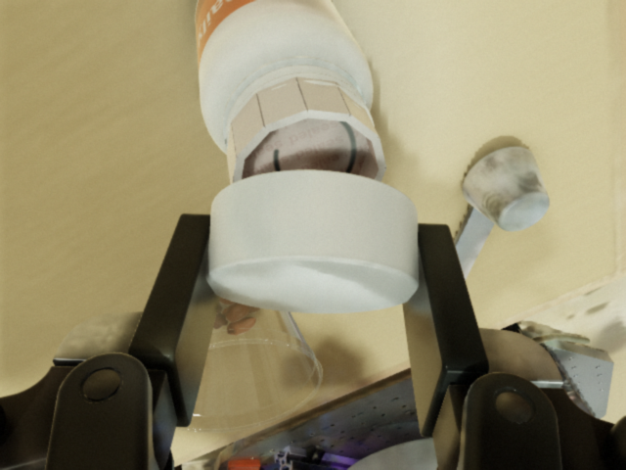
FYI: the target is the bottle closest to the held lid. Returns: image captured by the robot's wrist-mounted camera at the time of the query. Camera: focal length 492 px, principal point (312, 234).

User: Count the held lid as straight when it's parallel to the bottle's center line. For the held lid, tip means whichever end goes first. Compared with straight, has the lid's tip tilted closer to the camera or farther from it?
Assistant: Closer to the camera.

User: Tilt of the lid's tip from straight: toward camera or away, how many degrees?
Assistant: Toward, 21°

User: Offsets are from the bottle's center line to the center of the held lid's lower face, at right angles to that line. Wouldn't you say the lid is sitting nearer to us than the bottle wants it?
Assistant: Yes

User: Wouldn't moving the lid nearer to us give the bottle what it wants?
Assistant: No

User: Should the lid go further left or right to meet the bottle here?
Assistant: right

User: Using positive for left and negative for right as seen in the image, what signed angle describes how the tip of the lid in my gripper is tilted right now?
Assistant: -17°

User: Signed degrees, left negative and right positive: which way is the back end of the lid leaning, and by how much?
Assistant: -17°

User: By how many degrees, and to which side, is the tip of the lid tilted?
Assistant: 17° to the right
